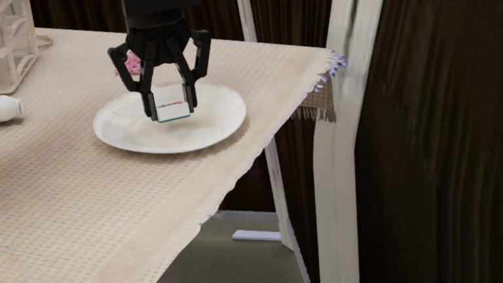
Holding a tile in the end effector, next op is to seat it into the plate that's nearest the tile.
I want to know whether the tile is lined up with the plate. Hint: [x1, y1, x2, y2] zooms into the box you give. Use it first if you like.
[70, 0, 330, 260]
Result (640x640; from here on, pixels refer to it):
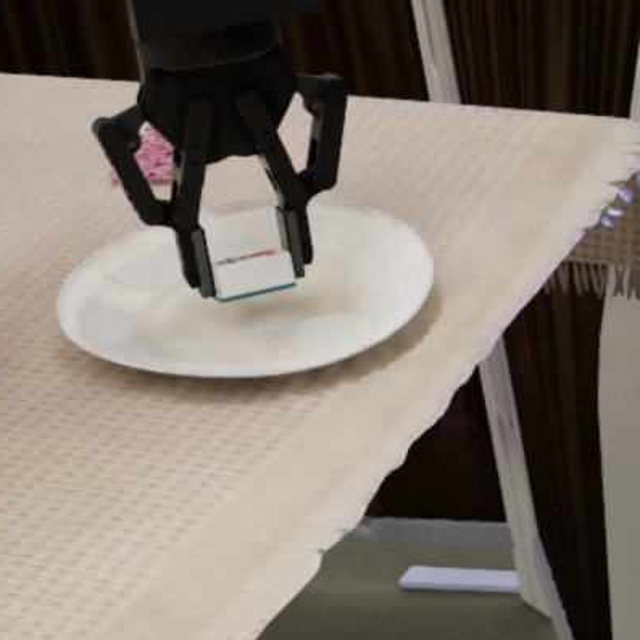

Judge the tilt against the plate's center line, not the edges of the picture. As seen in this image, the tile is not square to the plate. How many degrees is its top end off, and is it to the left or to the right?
4.4 degrees, to the left

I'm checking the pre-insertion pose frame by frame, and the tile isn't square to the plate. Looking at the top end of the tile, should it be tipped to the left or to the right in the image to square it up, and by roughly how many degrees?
To the right, about 4.4°

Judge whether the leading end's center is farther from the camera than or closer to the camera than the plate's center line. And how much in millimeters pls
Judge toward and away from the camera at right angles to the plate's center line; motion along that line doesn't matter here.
closer, 0.4 mm

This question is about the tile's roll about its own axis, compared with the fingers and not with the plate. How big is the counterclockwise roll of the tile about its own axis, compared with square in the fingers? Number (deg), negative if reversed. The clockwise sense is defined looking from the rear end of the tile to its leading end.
0.4

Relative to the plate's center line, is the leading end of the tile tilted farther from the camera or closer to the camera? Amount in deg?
closer, 16.6°

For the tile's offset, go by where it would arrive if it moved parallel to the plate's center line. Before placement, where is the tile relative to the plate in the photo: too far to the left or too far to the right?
It's too far to the right.

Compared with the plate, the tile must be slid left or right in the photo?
Left

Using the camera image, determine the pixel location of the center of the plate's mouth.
[251, 300]

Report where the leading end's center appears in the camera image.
[253, 291]

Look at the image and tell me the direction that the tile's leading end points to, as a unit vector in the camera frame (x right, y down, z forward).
[0.19, 0.97, 0.17]

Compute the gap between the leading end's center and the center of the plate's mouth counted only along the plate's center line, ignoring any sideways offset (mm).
5.3 mm

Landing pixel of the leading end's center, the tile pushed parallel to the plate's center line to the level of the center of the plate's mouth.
[254, 300]
